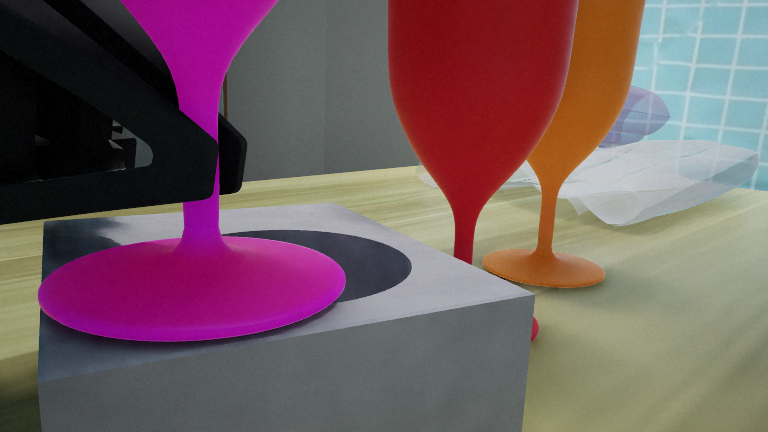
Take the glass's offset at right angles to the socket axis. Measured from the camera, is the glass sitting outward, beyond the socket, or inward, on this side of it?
Inward
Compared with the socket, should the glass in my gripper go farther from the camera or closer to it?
It should go farther from the camera.
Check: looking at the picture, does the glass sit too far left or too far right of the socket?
Too far left
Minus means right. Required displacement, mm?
-22.7 mm
